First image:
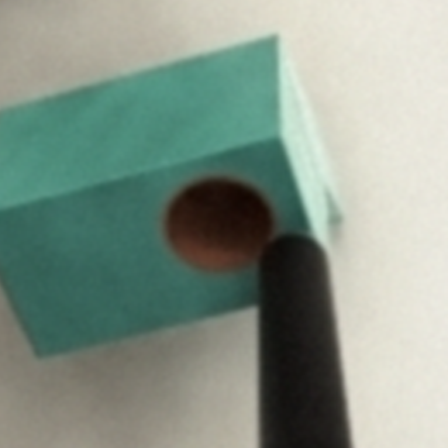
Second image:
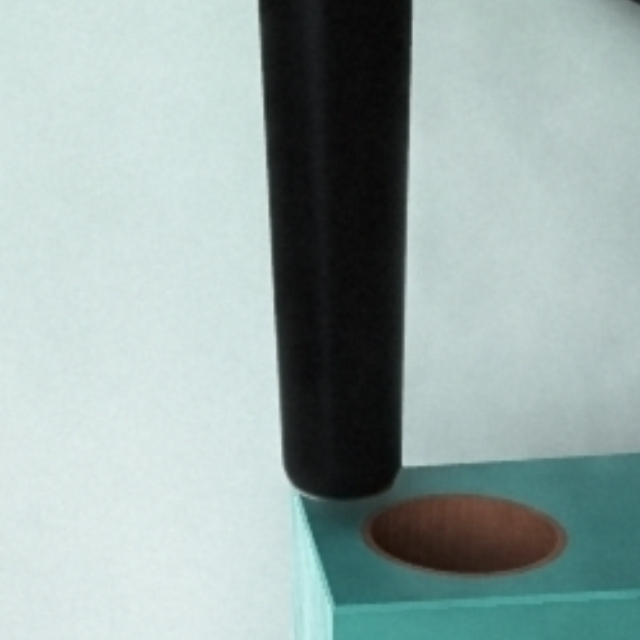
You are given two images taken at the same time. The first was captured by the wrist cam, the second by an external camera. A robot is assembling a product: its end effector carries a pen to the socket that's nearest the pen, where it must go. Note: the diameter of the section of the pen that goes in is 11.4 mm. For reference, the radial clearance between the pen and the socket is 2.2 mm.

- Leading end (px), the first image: (292, 253)
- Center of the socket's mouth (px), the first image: (219, 225)
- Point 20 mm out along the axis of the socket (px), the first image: (217, 302)
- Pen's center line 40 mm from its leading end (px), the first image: (304, 428)
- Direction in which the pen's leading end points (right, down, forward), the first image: [-0.04, -0.62, 0.79]
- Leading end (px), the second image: (341, 491)
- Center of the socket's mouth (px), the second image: (461, 532)
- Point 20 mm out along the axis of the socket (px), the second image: (470, 312)
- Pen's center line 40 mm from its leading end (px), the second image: (334, 42)
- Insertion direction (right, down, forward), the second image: [0.08, 0.92, 0.38]
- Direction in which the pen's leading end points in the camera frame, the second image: [0.09, 0.93, 0.36]
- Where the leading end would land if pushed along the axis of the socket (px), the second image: (341, 506)
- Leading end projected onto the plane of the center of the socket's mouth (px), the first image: (292, 248)
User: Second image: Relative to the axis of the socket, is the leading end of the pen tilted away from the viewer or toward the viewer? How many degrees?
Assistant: Toward, 1 degree
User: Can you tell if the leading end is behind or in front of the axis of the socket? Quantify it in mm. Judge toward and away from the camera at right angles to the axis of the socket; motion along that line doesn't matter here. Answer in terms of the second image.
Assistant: Behind, 5.1 mm
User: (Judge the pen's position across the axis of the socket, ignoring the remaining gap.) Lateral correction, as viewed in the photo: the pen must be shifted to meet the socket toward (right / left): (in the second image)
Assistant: Right
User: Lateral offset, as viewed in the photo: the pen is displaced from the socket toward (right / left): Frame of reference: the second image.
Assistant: Left
